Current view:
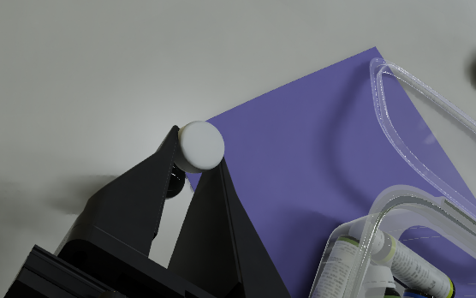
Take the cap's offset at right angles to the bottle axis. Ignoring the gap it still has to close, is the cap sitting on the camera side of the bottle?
Yes
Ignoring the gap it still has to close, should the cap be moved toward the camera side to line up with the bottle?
No
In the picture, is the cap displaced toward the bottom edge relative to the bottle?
No
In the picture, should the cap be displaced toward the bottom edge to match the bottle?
Yes
